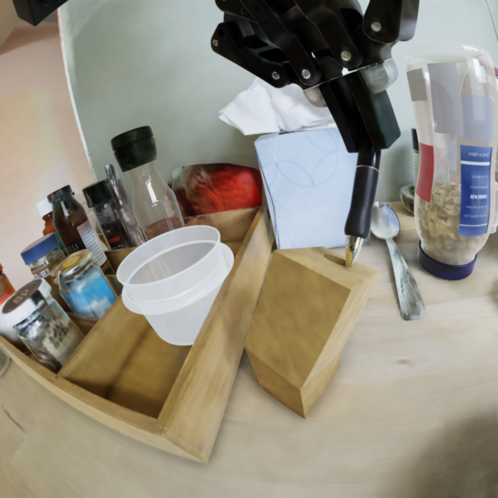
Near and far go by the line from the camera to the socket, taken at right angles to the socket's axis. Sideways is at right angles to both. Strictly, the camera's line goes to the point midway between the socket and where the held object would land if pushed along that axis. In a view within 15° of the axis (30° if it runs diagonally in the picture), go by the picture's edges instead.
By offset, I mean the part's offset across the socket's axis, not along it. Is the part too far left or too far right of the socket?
right
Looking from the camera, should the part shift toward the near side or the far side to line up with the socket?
Far side
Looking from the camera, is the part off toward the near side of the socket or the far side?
Near side
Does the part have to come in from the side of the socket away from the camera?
No
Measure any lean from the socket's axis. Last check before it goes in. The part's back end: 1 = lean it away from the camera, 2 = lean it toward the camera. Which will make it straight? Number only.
2
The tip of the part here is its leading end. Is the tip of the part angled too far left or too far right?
Too far right
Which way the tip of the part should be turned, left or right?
It should be turned to the left.
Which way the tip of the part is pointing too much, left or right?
It points too much to the right.
